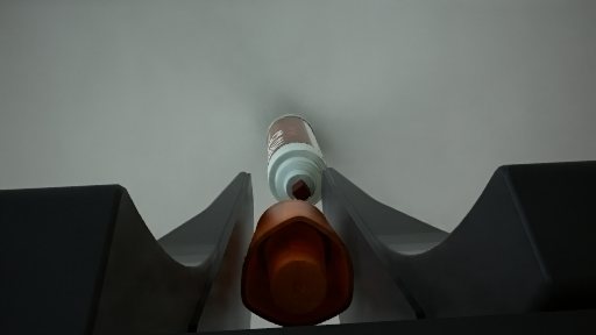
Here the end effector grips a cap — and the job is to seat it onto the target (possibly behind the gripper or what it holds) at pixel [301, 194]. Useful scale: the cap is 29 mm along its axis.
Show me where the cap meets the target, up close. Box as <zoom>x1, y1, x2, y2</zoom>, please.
<zoom>210, 150, 360, 300</zoom>
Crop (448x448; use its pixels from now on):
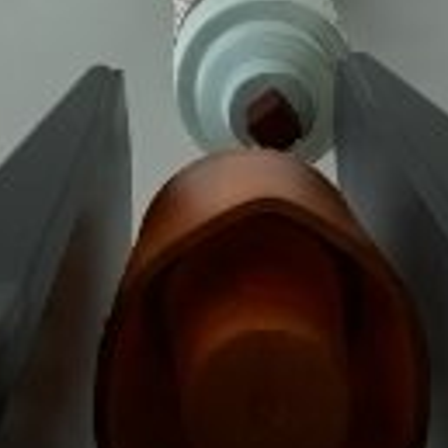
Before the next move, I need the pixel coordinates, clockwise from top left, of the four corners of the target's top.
(244, 131), (277, 102), (306, 134), (273, 162)
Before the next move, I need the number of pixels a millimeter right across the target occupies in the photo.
12.1
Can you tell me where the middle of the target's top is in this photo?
(275, 132)
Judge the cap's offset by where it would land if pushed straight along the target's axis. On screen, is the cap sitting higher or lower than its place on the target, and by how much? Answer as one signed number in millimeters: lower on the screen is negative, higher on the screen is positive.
-2 mm
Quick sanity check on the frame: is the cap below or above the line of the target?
Below
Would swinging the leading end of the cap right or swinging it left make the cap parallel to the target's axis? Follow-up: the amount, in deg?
Right, 0.1°
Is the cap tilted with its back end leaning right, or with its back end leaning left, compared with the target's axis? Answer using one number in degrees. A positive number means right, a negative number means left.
0.1
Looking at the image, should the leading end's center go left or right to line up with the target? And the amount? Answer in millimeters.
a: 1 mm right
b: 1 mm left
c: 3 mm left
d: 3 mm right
d
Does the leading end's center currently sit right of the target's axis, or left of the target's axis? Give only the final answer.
Left
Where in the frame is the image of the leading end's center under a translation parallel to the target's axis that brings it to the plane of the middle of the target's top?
(237, 157)
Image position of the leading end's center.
(248, 255)
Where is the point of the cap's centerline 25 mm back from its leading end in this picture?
(262, 385)
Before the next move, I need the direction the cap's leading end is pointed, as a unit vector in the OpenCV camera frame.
[-0.04, -0.18, 0.98]
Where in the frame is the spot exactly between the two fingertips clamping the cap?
(220, 97)
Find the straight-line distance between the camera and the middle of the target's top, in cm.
15.7 cm
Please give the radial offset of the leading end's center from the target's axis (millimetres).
4 mm
